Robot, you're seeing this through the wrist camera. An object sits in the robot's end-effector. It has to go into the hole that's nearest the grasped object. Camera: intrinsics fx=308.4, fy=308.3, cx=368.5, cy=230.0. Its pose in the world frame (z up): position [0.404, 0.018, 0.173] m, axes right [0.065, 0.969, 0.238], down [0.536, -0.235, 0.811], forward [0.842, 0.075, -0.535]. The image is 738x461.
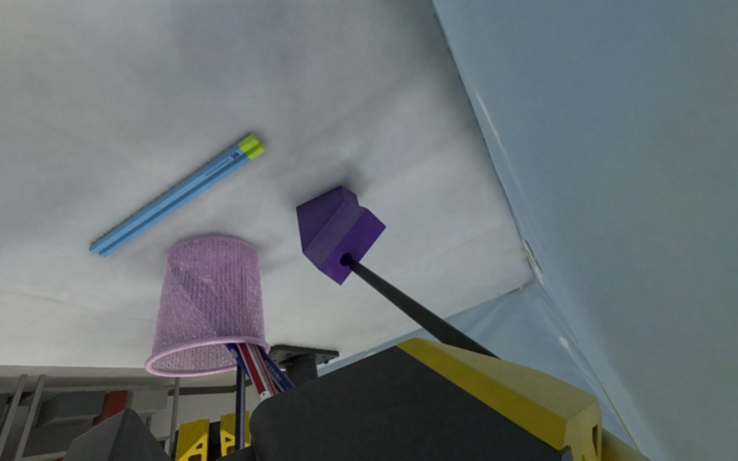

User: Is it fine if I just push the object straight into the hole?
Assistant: Not yet. Swing the object's back end 6° right and 6° toward the bottom of the picture, pivoting on its leading end. Move the object 4 mm left and 3 mm toward the top of the picture. Then slide it straight in.
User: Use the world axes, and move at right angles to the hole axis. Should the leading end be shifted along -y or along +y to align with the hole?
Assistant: -y
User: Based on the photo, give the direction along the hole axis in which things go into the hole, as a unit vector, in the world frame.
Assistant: [0.59, -0.32, -0.74]
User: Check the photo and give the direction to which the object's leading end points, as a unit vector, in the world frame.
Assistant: [0.69, -0.25, -0.68]
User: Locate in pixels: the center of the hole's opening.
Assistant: (346, 259)
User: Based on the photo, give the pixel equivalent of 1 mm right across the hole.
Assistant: 1.4
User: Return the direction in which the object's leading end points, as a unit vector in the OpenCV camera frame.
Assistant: [-0.36, -0.12, 0.93]
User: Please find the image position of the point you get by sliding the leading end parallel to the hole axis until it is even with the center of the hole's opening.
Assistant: (351, 263)
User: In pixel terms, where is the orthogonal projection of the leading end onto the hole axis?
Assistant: (349, 261)
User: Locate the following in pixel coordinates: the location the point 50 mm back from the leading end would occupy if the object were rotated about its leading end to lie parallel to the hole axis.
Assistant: (391, 294)
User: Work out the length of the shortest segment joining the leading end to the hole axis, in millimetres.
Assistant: 5 mm
